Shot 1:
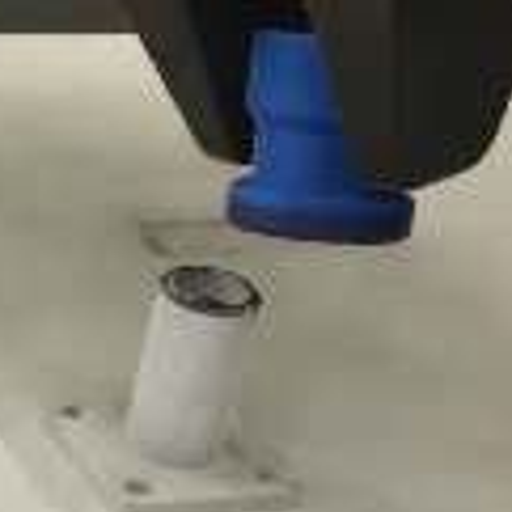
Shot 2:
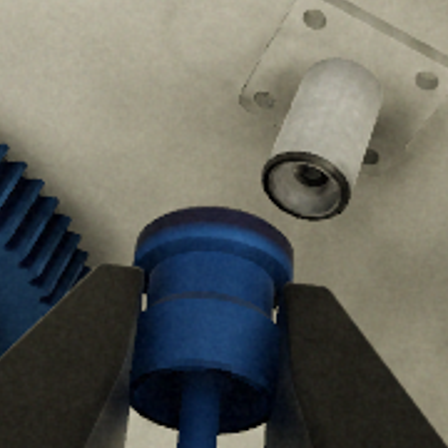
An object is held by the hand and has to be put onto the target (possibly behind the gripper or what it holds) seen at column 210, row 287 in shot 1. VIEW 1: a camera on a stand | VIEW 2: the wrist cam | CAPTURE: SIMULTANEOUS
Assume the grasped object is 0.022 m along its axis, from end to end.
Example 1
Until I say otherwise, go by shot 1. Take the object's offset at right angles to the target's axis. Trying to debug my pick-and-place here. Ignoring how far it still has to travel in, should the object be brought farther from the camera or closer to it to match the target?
Farther
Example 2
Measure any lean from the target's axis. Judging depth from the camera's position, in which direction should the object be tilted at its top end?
Toward the camera's position
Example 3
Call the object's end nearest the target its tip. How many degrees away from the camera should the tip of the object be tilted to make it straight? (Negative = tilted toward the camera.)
14°
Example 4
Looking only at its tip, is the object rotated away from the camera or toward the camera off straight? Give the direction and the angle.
Toward the camera, 14°
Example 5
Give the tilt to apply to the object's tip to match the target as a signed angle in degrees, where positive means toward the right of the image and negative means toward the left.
-7°
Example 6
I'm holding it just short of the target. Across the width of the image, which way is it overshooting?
To the right.
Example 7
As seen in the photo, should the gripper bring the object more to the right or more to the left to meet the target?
It should bring it more to the left.
